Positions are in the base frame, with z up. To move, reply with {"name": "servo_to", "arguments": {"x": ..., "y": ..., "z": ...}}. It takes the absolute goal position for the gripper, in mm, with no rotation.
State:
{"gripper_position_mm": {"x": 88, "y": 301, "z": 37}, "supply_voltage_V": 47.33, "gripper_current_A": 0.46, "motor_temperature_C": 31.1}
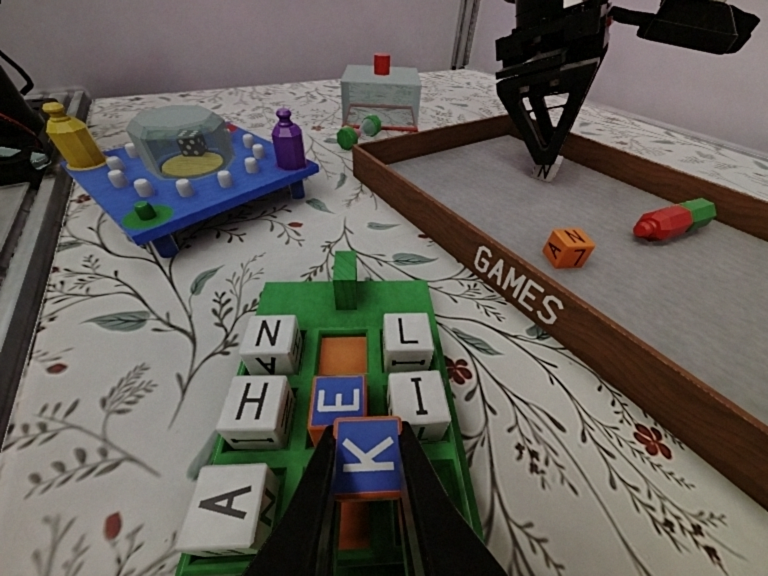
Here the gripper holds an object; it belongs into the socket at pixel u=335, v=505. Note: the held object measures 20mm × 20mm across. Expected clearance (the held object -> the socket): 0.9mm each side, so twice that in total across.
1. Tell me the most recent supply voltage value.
47.33 V
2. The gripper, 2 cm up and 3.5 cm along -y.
{"name": "servo_to", "arguments": {"x": 88, "y": 266, "z": 57}}
